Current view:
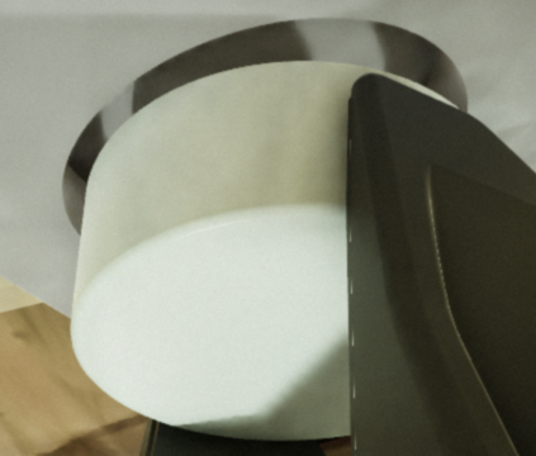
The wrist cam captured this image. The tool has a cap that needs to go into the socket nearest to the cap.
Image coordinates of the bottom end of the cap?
(292, 214)
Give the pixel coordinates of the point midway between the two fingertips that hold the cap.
(303, 244)
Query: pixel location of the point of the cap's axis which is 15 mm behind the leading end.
(300, 334)
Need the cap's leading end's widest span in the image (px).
411 px
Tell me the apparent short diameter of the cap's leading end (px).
259 px
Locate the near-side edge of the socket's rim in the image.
(227, 34)
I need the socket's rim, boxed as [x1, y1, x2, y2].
[62, 18, 466, 276]
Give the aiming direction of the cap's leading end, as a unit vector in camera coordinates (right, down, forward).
[-0.04, -0.79, 0.61]
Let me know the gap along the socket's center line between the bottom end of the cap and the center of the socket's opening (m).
0.007 m
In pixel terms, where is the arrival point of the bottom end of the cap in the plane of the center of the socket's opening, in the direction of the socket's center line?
(277, 167)
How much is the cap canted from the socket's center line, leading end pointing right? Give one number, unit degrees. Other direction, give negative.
11
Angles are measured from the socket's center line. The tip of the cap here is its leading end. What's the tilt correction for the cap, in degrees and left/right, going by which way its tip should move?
11° left
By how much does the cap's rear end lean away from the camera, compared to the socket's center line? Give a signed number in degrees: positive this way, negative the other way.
-9
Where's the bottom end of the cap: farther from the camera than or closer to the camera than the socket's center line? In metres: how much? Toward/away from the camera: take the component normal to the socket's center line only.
0.000 m
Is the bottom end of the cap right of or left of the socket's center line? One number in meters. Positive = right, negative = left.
0.001
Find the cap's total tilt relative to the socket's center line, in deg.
14 degrees
